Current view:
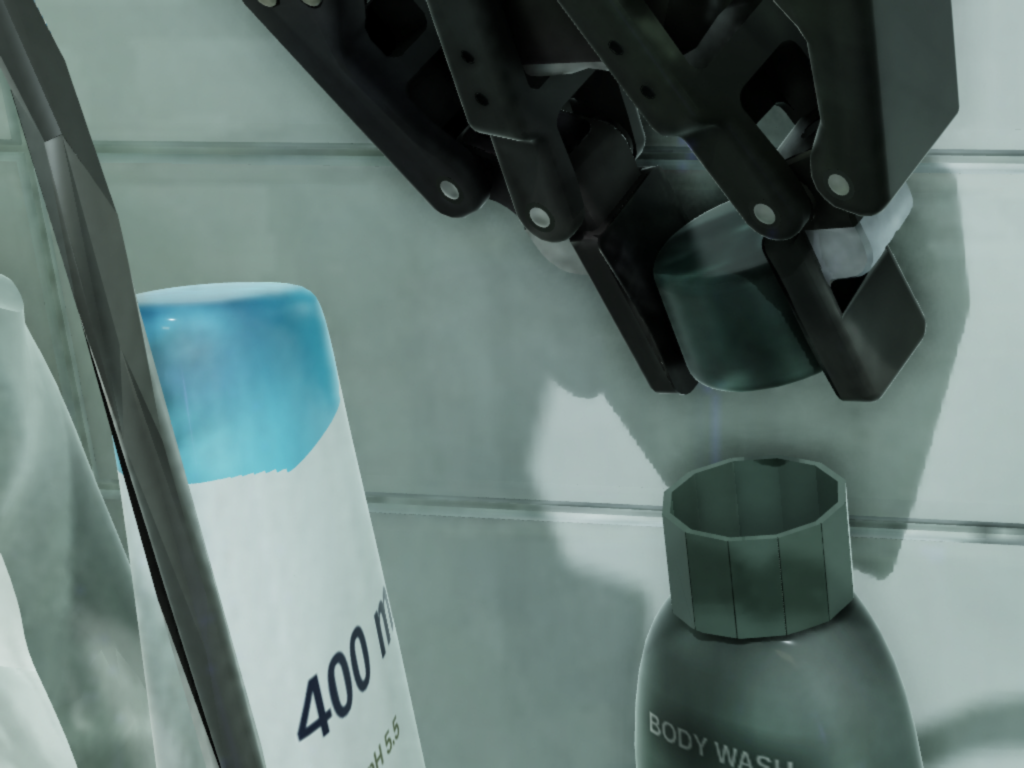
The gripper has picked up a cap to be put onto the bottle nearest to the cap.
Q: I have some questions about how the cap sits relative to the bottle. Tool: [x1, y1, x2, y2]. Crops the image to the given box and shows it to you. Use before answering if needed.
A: [560, 180, 1020, 640]
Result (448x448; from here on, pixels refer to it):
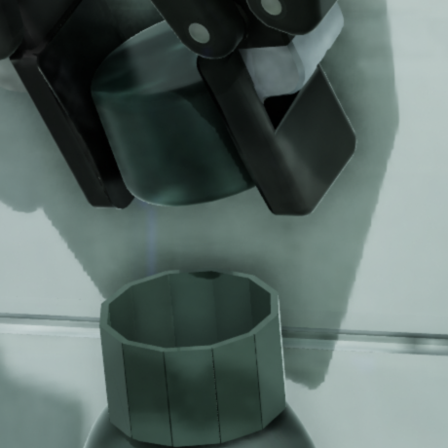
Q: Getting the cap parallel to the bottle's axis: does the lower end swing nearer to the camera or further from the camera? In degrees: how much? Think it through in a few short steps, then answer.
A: If it were straight, the cap would be seen about 66° from end-on
It's seen about 65° from end-on
Its upper end leans 66 - 65 = 1° nearer to the camera, so its lower end points further from the camera
=> 1 deg nearer
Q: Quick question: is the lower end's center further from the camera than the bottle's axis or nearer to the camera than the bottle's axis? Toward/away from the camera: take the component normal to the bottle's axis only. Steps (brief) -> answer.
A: Lower end at (224, 159), bottle at (188, 308)
Gap along the axis ≈ 21.7 mm
Pushed straight on, it lands at (234, 265)
Its miss has a component of 37.8 px further from the camera
Scale that way ≈ 2.45 px/mm
Offset = 37.8 / 2.45 = 15.4 mm
=> Further
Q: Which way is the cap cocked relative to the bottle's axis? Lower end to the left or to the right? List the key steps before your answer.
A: Lower end at (224, 159)
20 mm back along its center line: (188, 65)
If it were straight, that would be at (214, 58)
The difference has a component of 26.8 px to the left
At about 5.59 px/mm, that's 26.8 / 5.59 = 4.8 mm
Its upper end leans asin(4.8 / 20) = 14° that way, so its lower end points to the right
=> Right
